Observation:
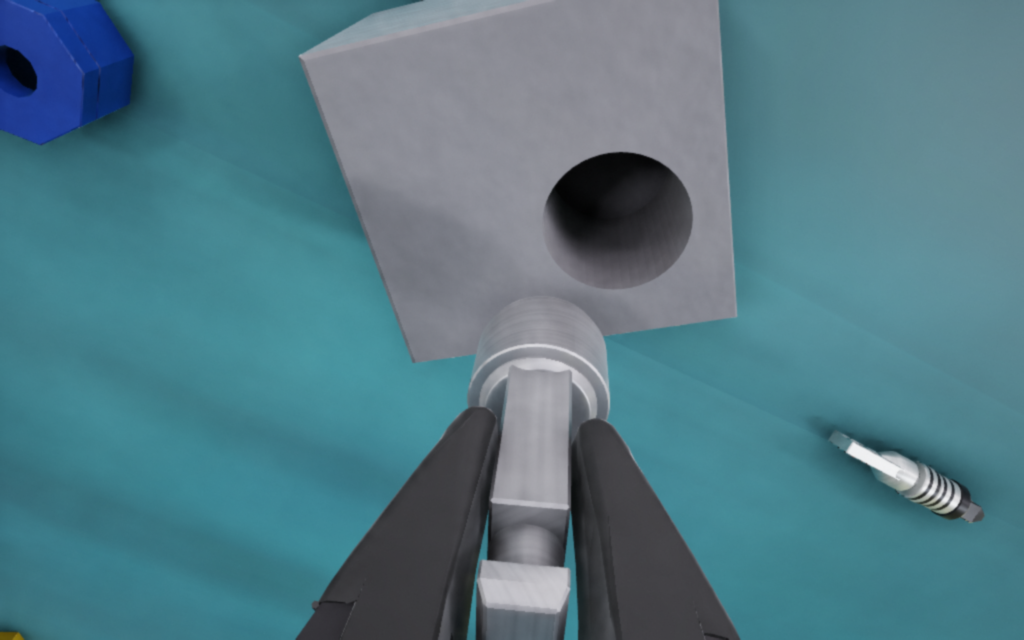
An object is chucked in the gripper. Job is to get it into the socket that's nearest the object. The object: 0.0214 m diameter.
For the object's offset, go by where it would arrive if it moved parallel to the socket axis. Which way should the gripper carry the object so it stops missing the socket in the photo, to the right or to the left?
It should carry it to the right.
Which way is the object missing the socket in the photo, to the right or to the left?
It's missing it to the left.
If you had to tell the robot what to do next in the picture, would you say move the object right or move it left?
I'd say move it right.
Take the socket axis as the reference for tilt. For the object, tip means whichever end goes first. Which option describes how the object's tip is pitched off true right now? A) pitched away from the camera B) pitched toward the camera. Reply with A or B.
A
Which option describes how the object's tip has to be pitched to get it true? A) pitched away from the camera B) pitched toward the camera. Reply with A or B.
B
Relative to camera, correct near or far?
Near
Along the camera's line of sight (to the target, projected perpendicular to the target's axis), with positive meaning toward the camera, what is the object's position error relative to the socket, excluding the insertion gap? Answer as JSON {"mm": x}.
{"mm": -13.7}
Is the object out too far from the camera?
Yes
